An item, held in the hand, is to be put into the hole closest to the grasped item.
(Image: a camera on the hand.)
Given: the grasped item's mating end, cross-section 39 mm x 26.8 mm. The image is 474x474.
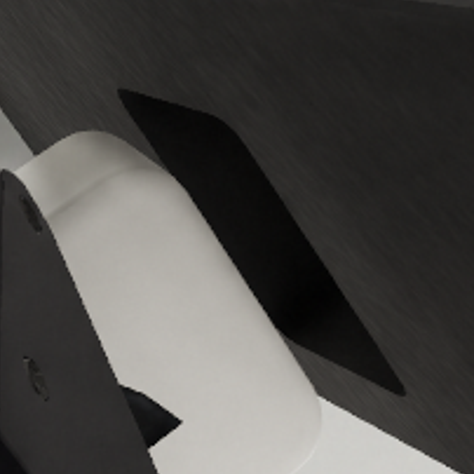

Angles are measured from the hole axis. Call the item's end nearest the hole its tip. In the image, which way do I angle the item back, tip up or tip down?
Tip up
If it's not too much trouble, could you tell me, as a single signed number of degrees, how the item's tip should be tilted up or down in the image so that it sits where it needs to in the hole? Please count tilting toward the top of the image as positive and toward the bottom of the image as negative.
+6.7°
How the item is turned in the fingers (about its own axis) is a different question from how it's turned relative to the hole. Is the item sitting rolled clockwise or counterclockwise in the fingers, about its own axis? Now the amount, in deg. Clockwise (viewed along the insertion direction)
Counterclockwise, 7.5°
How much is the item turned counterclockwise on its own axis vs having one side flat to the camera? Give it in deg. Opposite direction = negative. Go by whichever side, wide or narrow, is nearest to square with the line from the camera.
-21.7
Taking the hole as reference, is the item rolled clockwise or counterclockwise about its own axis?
Counterclockwise
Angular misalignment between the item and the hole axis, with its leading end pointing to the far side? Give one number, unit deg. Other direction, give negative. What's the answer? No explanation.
-7.8
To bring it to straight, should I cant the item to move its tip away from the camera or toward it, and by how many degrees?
Tip away from the camera, 7.8°
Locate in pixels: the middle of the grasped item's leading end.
(221, 266)
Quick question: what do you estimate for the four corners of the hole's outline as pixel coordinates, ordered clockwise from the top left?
(108, 84), (229, 119), (415, 404), (281, 336)
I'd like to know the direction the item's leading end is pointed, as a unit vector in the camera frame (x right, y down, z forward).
[0.81, -0.57, 0.12]
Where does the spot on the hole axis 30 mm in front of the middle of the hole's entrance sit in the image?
(56, 424)
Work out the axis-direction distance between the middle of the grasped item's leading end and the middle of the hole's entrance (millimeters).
5 mm
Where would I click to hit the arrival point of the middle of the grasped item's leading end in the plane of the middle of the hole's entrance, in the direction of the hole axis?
(255, 235)
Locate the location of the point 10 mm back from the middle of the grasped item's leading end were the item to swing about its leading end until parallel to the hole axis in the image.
(155, 326)
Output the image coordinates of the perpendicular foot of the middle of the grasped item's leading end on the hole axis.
(224, 271)
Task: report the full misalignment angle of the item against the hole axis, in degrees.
10.3°
